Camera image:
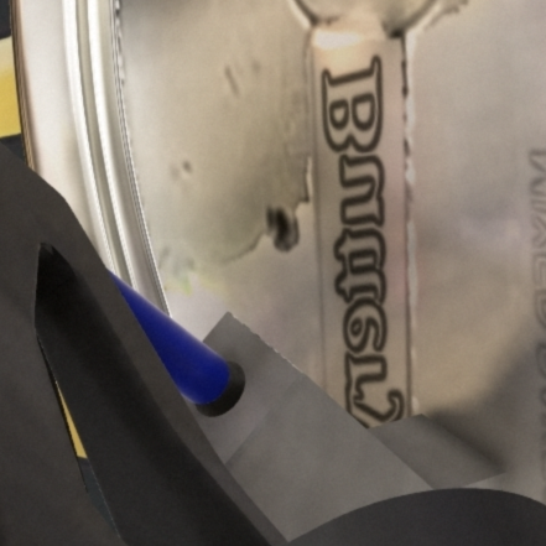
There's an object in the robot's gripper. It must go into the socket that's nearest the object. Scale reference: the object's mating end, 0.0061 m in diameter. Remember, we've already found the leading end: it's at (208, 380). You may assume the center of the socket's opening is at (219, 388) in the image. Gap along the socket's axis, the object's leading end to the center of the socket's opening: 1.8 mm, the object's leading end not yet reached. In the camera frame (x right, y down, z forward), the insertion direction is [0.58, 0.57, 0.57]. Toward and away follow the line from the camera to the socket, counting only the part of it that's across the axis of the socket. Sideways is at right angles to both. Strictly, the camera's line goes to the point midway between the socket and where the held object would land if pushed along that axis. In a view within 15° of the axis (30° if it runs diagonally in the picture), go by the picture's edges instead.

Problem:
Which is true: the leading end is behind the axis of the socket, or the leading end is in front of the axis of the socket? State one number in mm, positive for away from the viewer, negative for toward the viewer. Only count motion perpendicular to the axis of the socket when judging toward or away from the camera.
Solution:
0.3

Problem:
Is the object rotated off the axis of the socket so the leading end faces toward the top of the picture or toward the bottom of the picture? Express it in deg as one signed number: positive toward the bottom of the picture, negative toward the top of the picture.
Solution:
-2

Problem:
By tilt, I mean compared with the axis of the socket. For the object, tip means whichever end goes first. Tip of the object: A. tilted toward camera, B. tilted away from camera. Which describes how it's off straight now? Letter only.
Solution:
B

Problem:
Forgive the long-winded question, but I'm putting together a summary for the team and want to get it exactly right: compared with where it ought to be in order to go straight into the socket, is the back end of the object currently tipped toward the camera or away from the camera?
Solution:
Toward

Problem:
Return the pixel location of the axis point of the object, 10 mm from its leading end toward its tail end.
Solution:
(159, 343)

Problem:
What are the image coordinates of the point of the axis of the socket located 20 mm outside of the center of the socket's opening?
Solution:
(116, 303)

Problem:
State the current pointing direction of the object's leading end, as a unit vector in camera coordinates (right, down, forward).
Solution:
[0.58, 0.53, 0.62]

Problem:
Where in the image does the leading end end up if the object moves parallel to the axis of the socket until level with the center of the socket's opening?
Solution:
(217, 388)

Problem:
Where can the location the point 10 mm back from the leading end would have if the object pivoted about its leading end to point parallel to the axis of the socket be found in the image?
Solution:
(158, 339)

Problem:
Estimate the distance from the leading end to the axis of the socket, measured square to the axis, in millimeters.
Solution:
0.3
